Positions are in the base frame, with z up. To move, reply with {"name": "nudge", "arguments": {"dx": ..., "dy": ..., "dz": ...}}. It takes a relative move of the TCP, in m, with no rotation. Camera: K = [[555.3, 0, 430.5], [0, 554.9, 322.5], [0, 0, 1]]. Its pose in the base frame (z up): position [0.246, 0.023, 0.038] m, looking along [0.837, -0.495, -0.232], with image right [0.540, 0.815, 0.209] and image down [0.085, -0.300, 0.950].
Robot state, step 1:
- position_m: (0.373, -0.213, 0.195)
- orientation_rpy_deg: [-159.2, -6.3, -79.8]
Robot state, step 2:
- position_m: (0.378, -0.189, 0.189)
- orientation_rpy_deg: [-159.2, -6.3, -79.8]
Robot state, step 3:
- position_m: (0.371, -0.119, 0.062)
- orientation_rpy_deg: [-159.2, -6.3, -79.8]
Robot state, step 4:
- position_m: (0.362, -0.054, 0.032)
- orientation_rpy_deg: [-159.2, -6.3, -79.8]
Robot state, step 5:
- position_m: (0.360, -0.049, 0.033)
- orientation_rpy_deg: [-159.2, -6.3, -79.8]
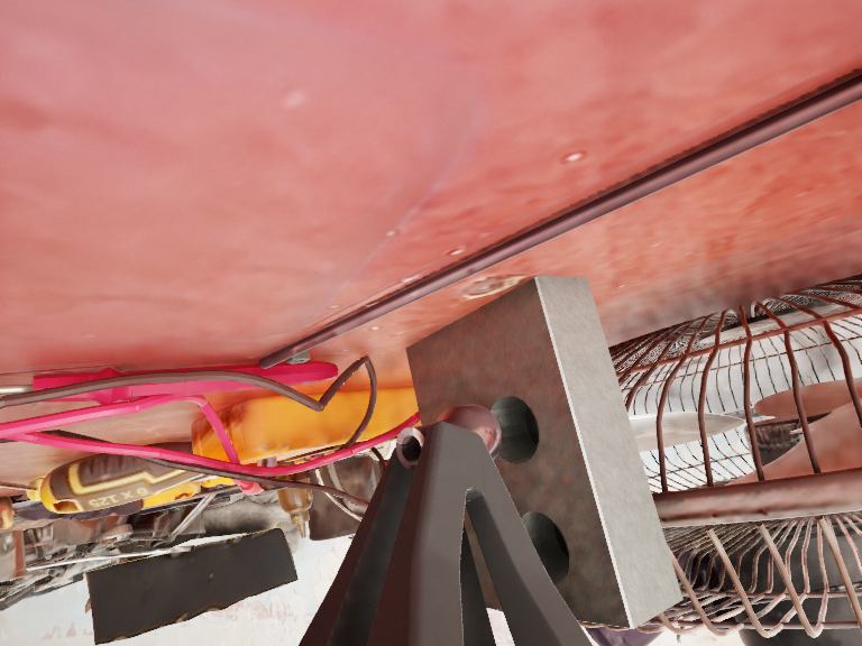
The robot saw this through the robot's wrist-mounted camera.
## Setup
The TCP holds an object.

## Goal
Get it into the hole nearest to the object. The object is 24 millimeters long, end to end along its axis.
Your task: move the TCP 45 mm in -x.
{"name": "nudge", "arguments": {"dx": -0.045, "dy": 0.000, "dz": 0.000}}
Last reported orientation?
[-159.2, -6.3, -79.8]
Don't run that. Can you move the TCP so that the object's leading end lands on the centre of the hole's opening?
{"name": "nudge", "arguments": {"dx": 0.008, "dy": 0.005, "dz": 0.001}}
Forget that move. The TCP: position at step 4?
(0.362, -0.054, 0.032)
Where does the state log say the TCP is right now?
(0.360, -0.049, 0.033)
